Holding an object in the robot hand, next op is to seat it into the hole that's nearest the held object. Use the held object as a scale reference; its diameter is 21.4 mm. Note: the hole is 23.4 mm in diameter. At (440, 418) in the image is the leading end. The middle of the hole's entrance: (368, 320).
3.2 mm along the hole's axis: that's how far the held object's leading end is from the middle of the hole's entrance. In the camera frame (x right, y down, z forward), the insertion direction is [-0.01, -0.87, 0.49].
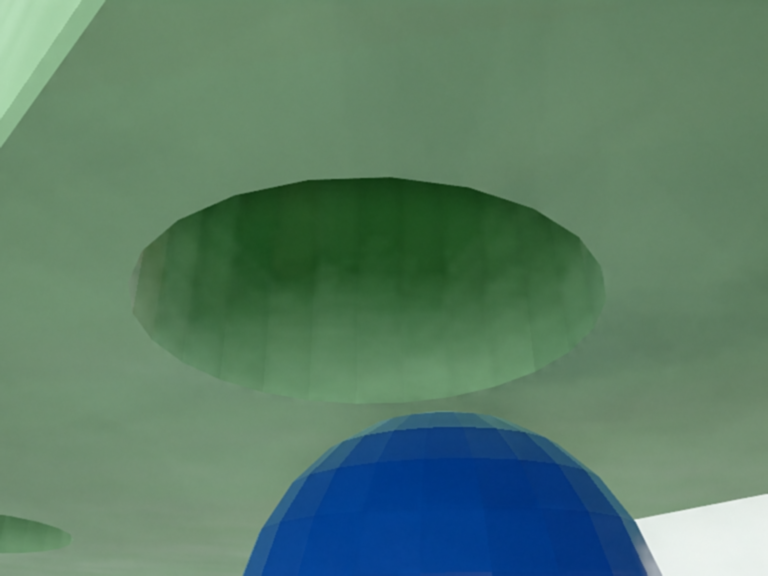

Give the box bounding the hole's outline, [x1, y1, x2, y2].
[127, 177, 606, 403]

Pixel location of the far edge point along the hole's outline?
(378, 403)

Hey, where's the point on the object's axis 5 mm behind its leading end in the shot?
(444, 511)

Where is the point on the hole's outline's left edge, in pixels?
(139, 325)

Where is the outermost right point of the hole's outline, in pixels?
(601, 315)

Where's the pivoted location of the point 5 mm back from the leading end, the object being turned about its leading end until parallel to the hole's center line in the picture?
(445, 510)

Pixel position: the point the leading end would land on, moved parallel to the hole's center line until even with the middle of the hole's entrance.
(438, 364)

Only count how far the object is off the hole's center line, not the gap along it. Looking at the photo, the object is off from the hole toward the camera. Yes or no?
No

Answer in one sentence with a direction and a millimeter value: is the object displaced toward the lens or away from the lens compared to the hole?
It is displaced 5.8 mm away from the lens.

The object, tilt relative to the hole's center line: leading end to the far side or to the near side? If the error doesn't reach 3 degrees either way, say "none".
near side

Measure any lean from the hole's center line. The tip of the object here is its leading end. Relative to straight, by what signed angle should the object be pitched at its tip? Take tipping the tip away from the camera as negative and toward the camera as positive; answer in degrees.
-5.2°

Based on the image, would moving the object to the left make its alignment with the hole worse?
No

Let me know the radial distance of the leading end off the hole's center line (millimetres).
6.8 mm
